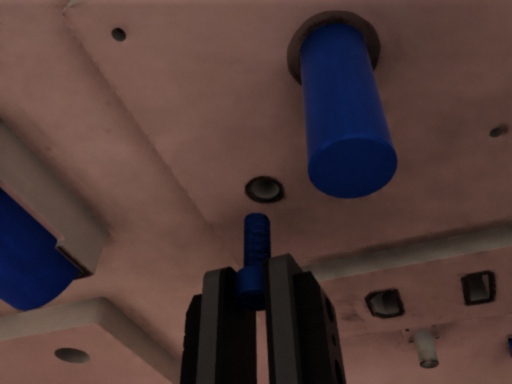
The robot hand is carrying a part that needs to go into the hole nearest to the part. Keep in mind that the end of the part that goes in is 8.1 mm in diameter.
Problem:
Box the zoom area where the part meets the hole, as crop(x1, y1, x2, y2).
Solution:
crop(180, 130, 360, 310)
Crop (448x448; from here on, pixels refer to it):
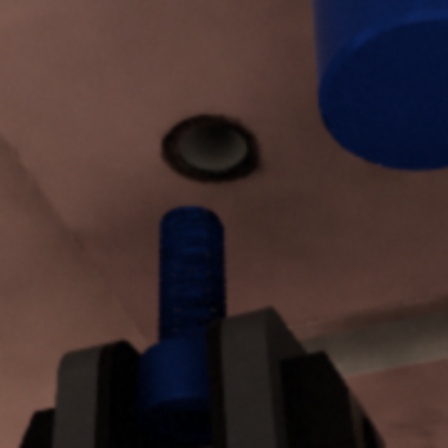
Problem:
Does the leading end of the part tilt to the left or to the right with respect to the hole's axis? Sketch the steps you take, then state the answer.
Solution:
Leading end at (191, 225)
20 mm back along its center line: (192, 362)
If it were straight, that would be at (186, 357)
The difference has a component of 6.1 px to the right
At about 8.68 px/mm, that's 6.1 / 8.68 = 0.7 mm
Its back end leans asin(0.7 / 20) = 2° that way, so its leading end points to the left
=> left
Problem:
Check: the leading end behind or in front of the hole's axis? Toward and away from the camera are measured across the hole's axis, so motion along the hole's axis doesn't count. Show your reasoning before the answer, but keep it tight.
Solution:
Leading end at (191, 225), hole at (212, 150)
Gap along the axis ≈ 6.8 mm
Pushed straight in, it lands at (193, 186)
Its miss has a component of 36.4 px away from the viewer
Scale that way ≈ 5.35 px/mm
Offset = 36.4 / 5.35 = 6.8 mm
=> behind
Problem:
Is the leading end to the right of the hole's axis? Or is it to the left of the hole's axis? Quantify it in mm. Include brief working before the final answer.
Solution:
Leading end at (191, 225), hole at (212, 150)
Gap along the axis ≈ 6.8 mm
Pushed straight in, it lands at (193, 186)
Its miss has a component of 17.9 px to the left
Scale that way ≈ 7.75 px/mm
Offset = 17.9 / 7.75 = 2.3 mm
=> left, 2.3 mm
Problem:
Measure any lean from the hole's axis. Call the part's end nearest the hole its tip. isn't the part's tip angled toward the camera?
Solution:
yes
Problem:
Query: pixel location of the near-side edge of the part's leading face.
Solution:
(192, 205)
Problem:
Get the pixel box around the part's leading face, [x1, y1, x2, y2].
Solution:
[159, 205, 224, 244]
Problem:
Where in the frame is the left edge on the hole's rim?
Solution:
(177, 149)
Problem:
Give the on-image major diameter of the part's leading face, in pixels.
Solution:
64 px
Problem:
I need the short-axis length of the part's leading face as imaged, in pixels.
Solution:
39 px
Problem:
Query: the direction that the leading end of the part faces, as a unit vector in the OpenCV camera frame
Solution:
[0.00, -0.75, 0.66]
